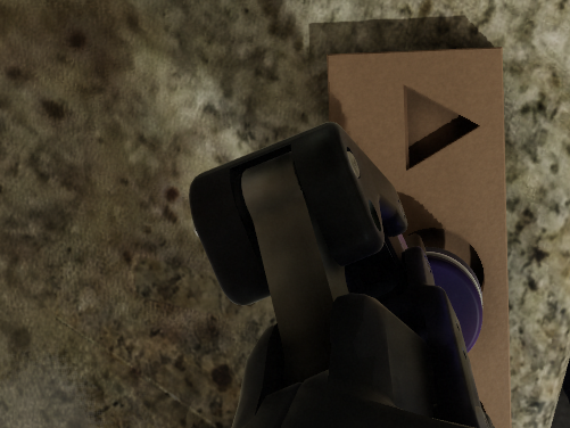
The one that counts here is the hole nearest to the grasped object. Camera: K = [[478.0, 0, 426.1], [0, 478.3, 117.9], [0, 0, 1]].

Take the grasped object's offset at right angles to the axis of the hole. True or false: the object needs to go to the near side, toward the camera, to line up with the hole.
True
